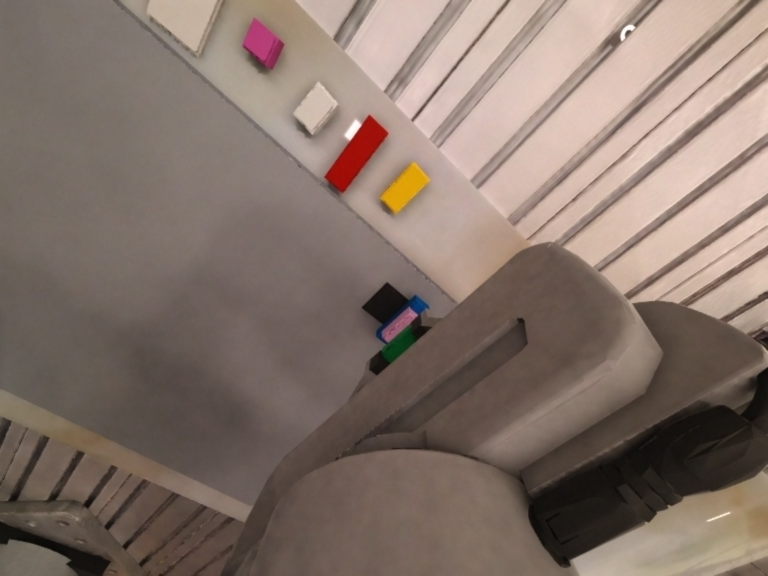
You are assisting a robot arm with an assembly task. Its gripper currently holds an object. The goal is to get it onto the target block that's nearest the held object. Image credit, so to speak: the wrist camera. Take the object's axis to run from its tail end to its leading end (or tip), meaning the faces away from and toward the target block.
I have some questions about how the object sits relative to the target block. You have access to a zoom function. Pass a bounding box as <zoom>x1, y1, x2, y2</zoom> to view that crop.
<zoom>340, 280, 460, 400</zoom>
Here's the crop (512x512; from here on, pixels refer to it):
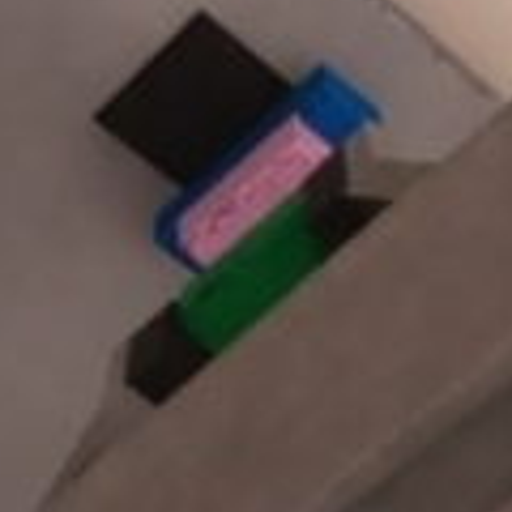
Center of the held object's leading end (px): (281, 263)
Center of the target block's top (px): (268, 225)
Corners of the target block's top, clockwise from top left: (185, 252), (298, 152), (353, 197), (240, 294)
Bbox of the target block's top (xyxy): [185, 152, 353, 294]
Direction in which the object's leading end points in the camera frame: [0.15, -0.27, 0.95]
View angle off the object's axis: 26°
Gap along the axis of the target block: 20.6 mm
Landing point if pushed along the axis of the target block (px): (276, 195)
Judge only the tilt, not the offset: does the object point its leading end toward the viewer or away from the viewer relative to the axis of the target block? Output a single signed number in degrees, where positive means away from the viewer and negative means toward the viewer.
10
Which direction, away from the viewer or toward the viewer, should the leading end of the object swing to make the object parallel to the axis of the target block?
Toward
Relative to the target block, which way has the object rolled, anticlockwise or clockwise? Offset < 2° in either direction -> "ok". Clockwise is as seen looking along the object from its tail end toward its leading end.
ok
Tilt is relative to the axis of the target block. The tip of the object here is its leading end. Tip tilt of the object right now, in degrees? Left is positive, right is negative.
-6°
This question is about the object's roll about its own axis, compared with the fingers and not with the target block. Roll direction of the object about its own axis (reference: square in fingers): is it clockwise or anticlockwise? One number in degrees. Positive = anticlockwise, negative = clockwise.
-1
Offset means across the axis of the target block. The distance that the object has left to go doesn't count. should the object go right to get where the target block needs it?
no
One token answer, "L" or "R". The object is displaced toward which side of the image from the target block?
R
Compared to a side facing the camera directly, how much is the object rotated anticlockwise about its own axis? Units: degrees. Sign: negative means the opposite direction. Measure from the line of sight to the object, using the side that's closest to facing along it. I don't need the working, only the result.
-36
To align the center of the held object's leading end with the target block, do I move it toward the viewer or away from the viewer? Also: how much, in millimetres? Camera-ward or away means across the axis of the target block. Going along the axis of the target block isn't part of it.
Away, 6.4 mm
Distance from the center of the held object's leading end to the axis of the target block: 6.7 mm
